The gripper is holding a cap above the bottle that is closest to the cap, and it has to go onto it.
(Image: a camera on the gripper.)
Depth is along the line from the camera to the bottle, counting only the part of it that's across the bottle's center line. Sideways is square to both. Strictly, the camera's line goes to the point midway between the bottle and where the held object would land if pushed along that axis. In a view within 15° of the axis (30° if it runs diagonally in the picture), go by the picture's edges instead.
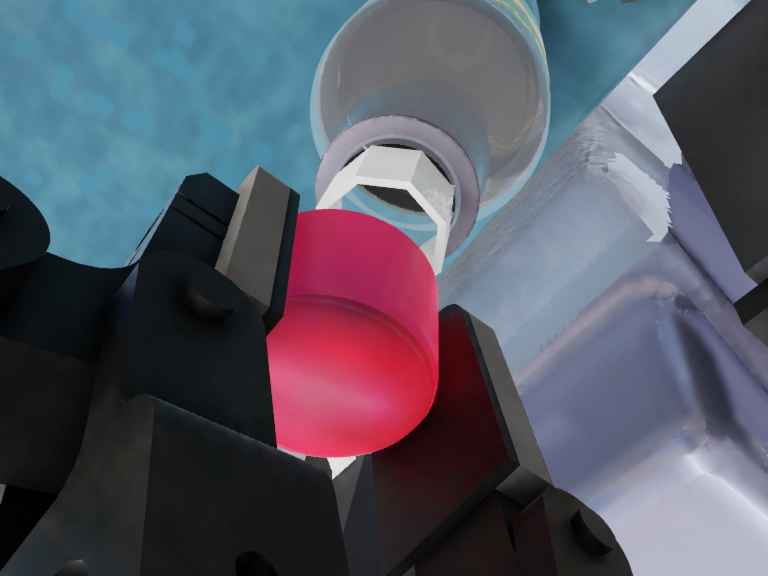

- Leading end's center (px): (337, 295)
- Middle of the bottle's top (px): (378, 240)
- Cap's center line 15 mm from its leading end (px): (325, 364)
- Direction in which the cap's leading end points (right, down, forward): [0.06, -0.60, 0.80]
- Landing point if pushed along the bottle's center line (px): (366, 230)
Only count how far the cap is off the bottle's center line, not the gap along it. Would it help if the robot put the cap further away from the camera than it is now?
Yes
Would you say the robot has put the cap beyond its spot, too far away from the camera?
No
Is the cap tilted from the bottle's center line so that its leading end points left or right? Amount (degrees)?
Left, 8.4°
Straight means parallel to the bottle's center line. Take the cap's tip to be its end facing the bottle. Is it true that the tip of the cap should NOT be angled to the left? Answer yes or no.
yes
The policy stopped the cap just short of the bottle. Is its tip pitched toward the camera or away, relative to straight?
Its tip is pitched toward the camera.
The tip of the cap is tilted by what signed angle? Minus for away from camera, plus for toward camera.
+4.9°
